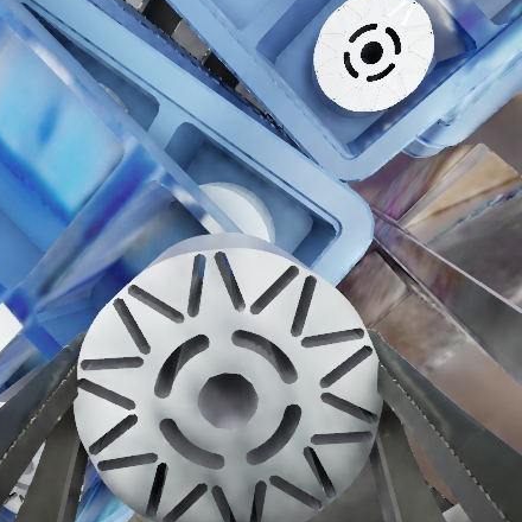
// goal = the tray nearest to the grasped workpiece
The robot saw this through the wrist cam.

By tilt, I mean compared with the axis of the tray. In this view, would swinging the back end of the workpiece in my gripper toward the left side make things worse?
No

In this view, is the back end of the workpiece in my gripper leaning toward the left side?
No

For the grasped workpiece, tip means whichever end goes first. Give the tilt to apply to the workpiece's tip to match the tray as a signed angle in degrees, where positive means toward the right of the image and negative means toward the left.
+13°

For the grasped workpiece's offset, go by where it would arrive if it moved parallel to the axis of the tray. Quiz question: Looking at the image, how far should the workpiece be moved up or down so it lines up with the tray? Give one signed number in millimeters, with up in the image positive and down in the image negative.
-17.4 mm

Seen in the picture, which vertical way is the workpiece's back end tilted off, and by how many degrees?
Up, 6°

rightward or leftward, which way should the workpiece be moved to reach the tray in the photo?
leftward

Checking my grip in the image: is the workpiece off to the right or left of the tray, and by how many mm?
Right, 34.2 mm
